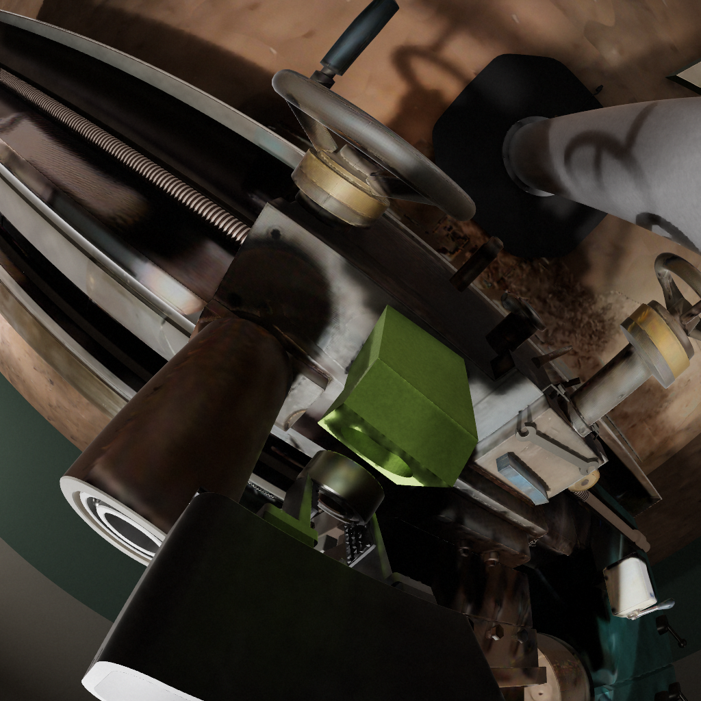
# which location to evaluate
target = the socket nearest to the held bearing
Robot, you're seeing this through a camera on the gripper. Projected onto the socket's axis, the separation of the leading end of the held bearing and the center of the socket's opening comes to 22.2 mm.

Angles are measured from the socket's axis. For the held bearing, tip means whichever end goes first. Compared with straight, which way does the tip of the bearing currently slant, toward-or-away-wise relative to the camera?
Away from the camera
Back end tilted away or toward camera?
toward
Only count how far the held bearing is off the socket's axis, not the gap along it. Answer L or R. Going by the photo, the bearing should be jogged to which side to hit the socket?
R
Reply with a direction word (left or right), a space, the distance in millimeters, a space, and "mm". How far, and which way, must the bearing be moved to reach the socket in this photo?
right 5.1 mm
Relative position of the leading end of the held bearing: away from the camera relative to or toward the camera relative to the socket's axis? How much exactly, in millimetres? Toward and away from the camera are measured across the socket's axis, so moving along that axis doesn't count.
Can't tell exactly from this view: probably between 9.0 mm toward and 4.0 mm away. A closer look or another angle would help.
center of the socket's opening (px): [375, 453]
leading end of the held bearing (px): [349, 475]
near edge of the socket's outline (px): [382, 444]
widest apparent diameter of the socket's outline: 86 px
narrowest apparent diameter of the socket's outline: 20 px
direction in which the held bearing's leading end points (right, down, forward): [0.54, -0.60, 0.59]
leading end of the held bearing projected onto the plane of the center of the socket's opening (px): [370, 447]
